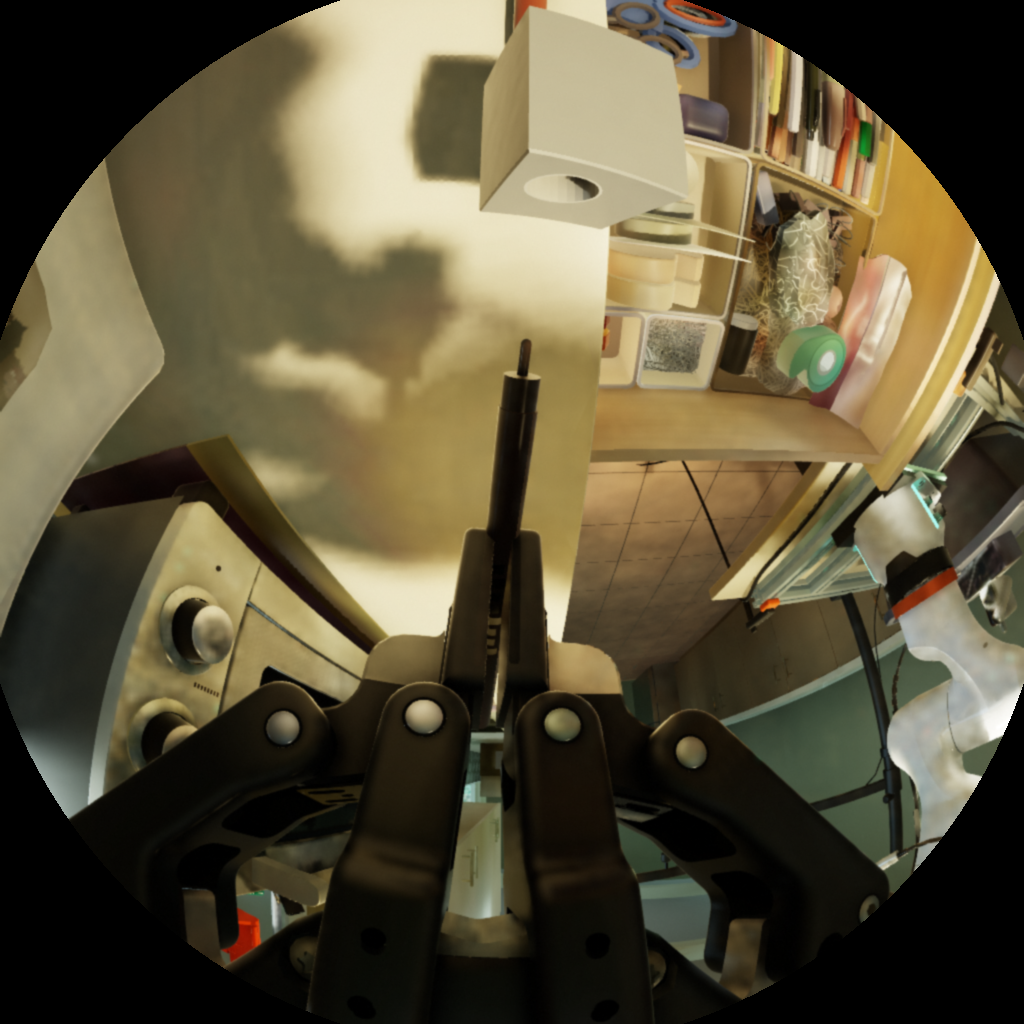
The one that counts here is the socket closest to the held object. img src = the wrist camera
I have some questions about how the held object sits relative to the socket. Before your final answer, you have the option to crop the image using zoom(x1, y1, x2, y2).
zoom(320, 90, 800, 570)
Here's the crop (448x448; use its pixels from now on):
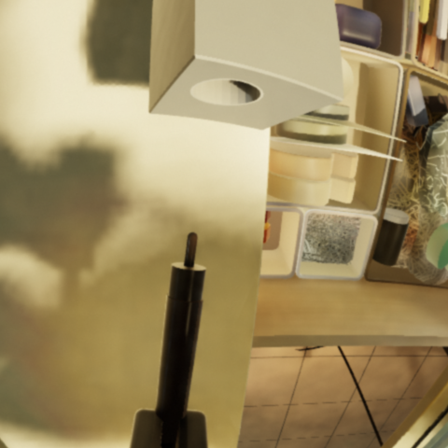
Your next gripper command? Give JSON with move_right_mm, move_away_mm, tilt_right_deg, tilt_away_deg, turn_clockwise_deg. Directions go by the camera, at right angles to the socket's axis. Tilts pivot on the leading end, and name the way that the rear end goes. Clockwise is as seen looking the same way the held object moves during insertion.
{"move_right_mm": 5.5, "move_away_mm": 0.5, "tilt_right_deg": 6, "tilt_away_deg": -6, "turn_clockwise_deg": 0}
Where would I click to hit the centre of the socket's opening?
x=226, y=93
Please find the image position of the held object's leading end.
x=193, y=232
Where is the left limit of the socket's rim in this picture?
x=192, y=92
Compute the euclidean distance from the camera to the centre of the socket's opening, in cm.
7.0 cm
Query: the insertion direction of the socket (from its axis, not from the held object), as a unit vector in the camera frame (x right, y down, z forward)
[0.02, -0.90, -0.44]
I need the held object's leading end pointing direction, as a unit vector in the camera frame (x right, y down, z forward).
[0.11, -0.84, -0.53]
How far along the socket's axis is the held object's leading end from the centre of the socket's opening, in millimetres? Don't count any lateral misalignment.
27.5 mm
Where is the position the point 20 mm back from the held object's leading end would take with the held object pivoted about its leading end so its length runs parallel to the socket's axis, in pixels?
x=190, y=337
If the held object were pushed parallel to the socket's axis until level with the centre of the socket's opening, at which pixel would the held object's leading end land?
x=195, y=91
